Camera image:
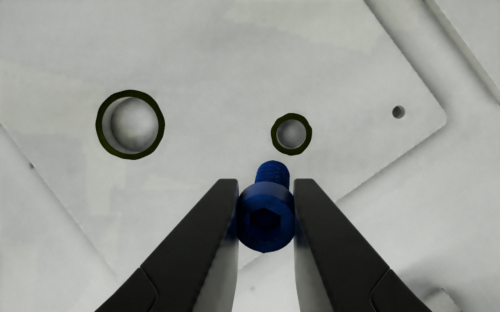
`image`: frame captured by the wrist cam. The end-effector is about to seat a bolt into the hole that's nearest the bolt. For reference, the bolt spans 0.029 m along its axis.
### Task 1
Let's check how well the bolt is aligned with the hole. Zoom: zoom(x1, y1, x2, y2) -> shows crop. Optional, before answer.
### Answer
zoom(180, 70, 340, 230)
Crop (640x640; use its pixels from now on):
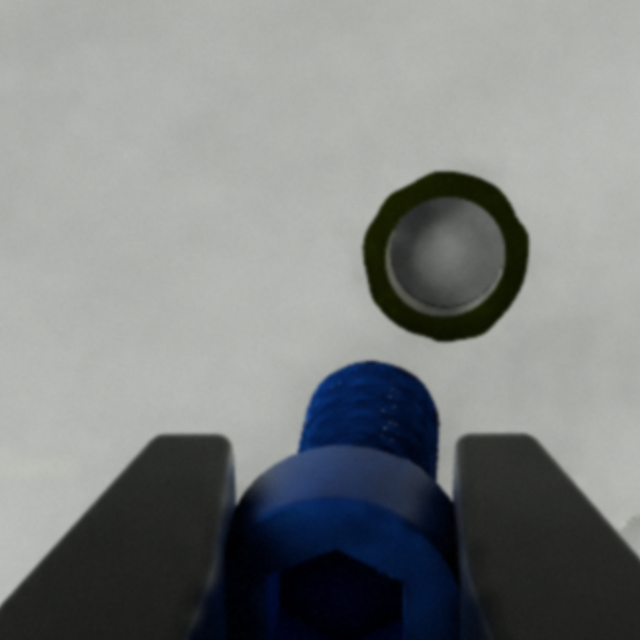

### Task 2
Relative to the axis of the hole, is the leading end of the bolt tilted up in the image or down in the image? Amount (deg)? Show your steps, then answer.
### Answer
Leading end at (373, 420)
20 mm back along its center line: (349, 551)
If it were straight, that would be at (354, 473)
The difference has a component of 79.6 px down in the image
At about 18.56 px/mm, that's 79.6 / 18.56 = 4.3 mm
Its tail end leans asin(4.3 / 20) = 12° that way, so its leading end points up in the image
So: up, 12°

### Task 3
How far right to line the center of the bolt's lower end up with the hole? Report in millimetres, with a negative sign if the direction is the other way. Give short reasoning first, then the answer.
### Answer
Leading end at (373, 420), hole at (445, 257)
Gap along the axis ≈ 26.5 mm
Pushed straight in, it lands at (391, 370)
Its miss has a component of 53.6 px left
Scale that way ≈ 13.42 px/mm
Offset = 53.6 / 13.42 = 4.0 mm
So: 4.0

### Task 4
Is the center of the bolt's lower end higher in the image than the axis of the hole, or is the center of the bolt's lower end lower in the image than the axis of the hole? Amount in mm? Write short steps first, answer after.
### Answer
Leading end at (373, 420), hole at (445, 257)
Gap along the axis ≈ 26.5 mm
Pushed straight in, it lands at (391, 370)
Its miss has a component of 113.2 px down in the image
Scale that way ≈ 13.31 px/mm
Offset = 113.2 / 13.31 = 8.5 mm
So: lower, 8.5 mm
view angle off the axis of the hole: 4°
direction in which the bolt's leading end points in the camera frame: [0.10, -0.32, 0.94]
